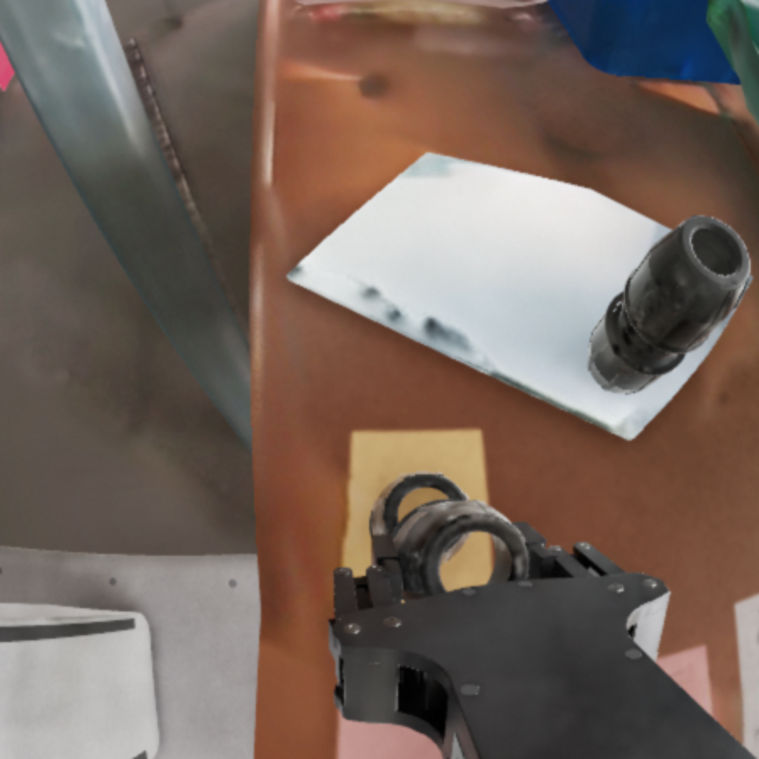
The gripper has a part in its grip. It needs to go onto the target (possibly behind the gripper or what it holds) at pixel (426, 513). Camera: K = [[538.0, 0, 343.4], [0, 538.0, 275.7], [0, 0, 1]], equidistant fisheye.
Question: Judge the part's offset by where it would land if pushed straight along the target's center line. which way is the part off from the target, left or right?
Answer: right

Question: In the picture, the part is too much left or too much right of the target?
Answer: Too much right

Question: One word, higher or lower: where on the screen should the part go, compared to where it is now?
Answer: higher

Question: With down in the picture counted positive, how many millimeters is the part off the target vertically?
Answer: 18.6 mm

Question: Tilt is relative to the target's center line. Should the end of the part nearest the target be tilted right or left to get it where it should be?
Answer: right

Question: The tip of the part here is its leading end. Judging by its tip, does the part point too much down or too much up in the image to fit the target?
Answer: up

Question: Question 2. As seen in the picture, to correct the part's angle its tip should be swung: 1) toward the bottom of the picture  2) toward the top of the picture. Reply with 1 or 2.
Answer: 1

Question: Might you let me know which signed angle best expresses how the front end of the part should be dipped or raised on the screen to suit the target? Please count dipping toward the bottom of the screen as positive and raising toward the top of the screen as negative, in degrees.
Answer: +7°
